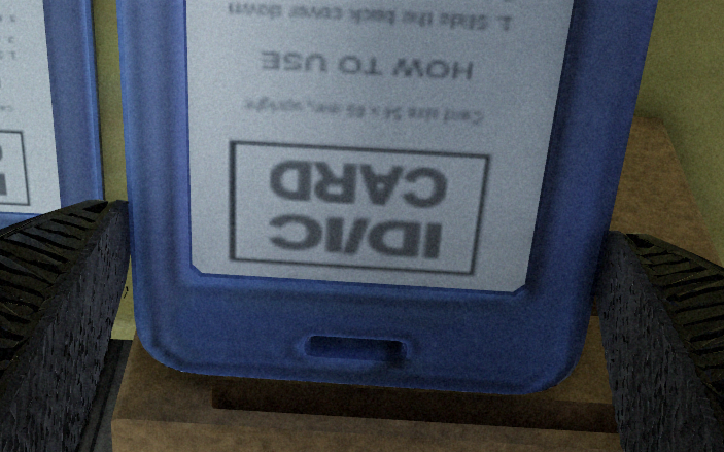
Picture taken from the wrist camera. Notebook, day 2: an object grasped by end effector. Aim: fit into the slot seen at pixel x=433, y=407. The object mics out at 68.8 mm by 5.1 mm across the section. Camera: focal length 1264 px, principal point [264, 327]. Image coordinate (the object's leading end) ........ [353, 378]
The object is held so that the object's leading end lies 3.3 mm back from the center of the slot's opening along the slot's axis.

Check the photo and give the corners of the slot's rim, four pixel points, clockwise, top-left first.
[212, 378], [656, 406], [664, 436], [207, 408]

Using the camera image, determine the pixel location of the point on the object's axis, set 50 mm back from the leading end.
[374, 92]

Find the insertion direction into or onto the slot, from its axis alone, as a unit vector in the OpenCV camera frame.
[-0.02, 0.81, 0.58]

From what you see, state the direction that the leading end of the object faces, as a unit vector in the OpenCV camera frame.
[-0.02, 0.80, 0.60]

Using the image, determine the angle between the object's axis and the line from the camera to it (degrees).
51°

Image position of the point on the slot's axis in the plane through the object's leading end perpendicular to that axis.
[435, 390]

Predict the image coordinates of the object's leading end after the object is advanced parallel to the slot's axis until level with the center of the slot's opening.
[351, 394]

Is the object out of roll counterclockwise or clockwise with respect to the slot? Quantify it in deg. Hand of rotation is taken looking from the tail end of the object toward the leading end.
Clockwise, 1°

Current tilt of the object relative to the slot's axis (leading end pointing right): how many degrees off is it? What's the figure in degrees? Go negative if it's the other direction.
0

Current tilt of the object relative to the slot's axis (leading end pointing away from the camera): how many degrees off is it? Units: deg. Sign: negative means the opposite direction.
2

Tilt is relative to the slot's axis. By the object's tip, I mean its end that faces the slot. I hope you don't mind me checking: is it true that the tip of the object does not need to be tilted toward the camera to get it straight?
No

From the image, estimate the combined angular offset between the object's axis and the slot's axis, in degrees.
2°
